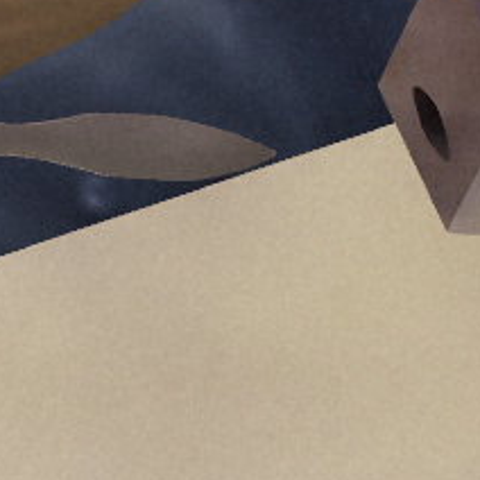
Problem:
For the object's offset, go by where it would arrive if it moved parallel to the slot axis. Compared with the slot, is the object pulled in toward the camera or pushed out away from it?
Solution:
Pushed out
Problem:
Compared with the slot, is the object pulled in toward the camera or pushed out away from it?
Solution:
Pushed out
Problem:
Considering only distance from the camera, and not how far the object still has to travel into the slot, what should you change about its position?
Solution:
Move it closer to the camera
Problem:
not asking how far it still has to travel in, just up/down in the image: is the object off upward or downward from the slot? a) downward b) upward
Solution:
a
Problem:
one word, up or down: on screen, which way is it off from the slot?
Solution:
down
